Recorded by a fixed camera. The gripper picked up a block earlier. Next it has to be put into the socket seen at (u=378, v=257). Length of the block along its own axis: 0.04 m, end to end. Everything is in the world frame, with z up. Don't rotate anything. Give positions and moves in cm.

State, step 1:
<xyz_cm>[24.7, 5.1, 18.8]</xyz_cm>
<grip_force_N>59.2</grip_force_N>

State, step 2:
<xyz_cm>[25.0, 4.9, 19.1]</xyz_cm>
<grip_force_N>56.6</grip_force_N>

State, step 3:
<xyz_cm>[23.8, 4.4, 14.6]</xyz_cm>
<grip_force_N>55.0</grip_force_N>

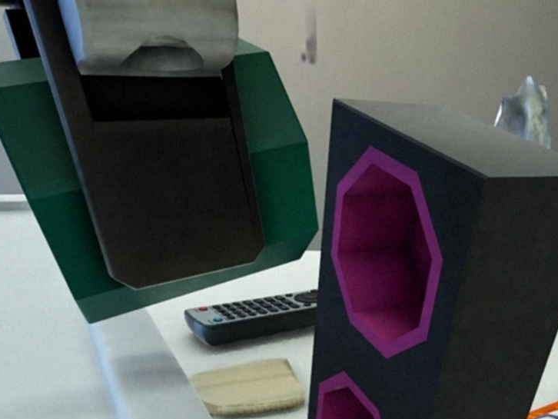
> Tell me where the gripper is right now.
[23.8, 4.4, 14.6]

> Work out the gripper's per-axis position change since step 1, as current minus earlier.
[-0.9, -0.7, -4.2]
